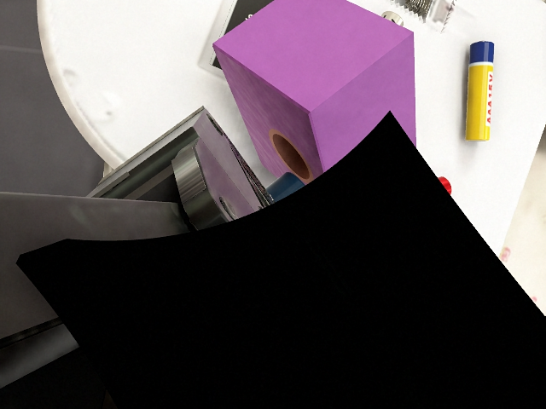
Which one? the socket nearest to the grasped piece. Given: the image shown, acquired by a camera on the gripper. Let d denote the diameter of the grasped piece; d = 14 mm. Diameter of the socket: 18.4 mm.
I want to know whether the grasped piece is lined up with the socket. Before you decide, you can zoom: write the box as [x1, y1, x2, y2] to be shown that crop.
[260, 120, 410, 270]
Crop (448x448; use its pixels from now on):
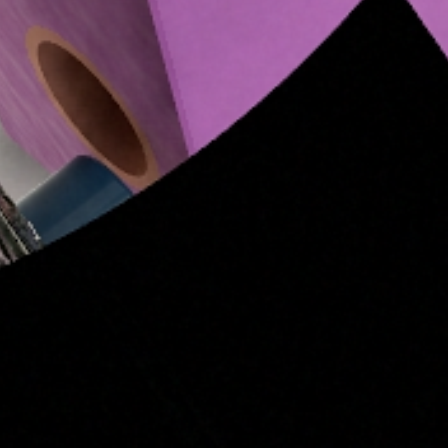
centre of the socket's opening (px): (91, 110)
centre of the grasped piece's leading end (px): (122, 204)
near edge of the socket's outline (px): (109, 92)
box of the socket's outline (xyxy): [36, 40, 147, 176]
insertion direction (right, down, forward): [0.76, -0.62, 0.20]
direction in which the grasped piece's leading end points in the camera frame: [0.77, -0.60, 0.20]
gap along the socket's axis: 6 mm
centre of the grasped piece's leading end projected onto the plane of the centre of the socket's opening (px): (165, 170)
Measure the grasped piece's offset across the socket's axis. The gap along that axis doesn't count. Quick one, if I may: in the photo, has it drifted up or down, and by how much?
Down, 10 mm
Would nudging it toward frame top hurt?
No
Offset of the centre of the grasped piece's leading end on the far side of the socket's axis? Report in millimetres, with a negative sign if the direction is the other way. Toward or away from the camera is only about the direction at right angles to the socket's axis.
-7
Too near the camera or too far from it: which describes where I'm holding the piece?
Too near the camera.
